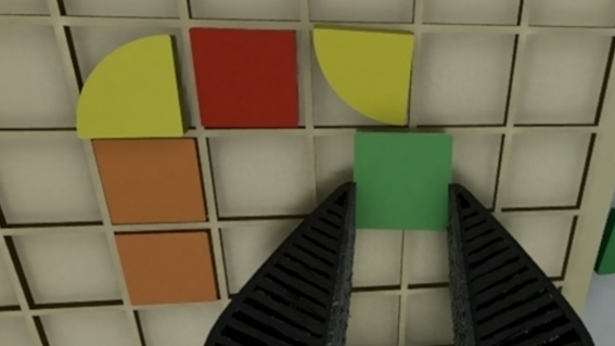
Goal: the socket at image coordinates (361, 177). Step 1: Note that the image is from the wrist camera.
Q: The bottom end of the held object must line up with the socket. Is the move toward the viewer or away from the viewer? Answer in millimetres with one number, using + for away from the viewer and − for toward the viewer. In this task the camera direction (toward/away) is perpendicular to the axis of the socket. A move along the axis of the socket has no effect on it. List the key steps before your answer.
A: Leading end at (402, 179), socket at (361, 177)
Gap along the axis ≈ 13.3 mm
Pushed straight in, it lands at (396, 161)
Its miss has a component of 8.5 px toward the viewer
Scale that way ≈ 2.96 px/mm
Offset = 8.5 / 2.96 = 2.9 mm
Final answer: 2.9
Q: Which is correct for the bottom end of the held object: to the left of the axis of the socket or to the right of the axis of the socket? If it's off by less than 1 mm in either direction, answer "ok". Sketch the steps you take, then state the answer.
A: Leading end at (402, 179), socket at (361, 177)
Gap along the axis ≈ 13.3 mm
Pushed straight in, it lands at (396, 161)
Its miss has a component of 37.9 px to the right
Scale that way ≈ 3.26 px/mm
Offset = 37.9 / 3.26 = 11.6 mm
Final answer: right
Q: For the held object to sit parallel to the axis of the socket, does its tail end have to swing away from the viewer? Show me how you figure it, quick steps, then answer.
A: Leading end at (402, 179)
10 mm back along its center line: (402, 185)
If it were straight, that would be at (407, 196)
The difference has a component of 10.3 px toward the viewer
At about 3.4 px/mm, that's 10.3 / 3.4 = 3.0 mm
Its tail end leans asin(3.0 / 10) = 17° that way, so its leading end points away from the viewer
Final answer: yes
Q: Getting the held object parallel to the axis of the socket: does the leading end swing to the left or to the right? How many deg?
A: 4 deg left
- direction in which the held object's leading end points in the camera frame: [0.00, -0.14, 0.99]
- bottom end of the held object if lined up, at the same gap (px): (364, 197)
